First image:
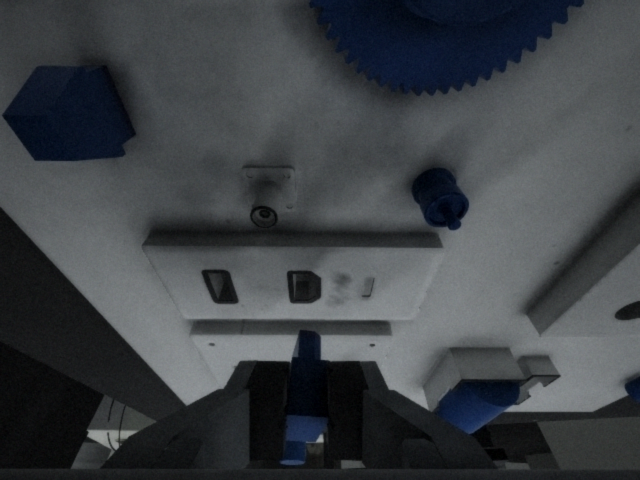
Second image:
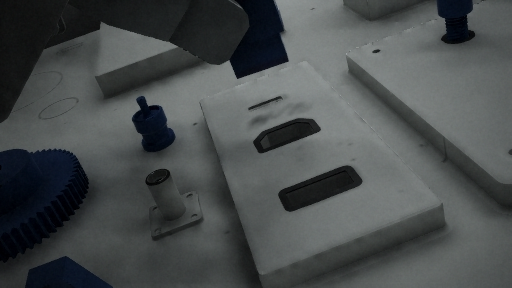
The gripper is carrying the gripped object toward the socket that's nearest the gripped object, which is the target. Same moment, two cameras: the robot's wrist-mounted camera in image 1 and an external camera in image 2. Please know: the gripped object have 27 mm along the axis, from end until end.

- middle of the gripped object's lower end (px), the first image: (306, 344)
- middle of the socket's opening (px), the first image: (304, 288)
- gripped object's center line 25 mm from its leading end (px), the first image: (303, 422)
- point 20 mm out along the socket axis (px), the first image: (302, 329)
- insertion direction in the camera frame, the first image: [0.00, -0.67, 0.74]
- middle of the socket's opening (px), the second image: (285, 133)
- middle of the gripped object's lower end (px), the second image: (262, 65)
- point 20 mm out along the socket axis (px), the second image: (269, 83)
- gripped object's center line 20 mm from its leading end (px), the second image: (241, 9)
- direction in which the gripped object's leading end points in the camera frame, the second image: [0.33, 0.80, 0.50]
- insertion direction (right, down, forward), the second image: [0.28, 0.82, 0.50]
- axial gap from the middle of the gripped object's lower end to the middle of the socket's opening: 26.1 mm
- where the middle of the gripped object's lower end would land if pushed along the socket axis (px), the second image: (282, 131)
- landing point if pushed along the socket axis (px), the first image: (308, 287)

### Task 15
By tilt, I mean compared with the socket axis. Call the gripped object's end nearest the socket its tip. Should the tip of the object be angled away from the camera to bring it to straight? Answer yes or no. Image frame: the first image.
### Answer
no

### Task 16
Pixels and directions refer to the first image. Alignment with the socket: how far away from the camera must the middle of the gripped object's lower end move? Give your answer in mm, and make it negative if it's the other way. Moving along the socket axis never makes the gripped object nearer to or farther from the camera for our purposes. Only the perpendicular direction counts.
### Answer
0.5

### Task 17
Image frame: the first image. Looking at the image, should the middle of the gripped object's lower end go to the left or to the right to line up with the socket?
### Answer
left

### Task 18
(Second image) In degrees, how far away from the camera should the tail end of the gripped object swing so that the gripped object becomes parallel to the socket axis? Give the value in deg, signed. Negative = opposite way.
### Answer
0
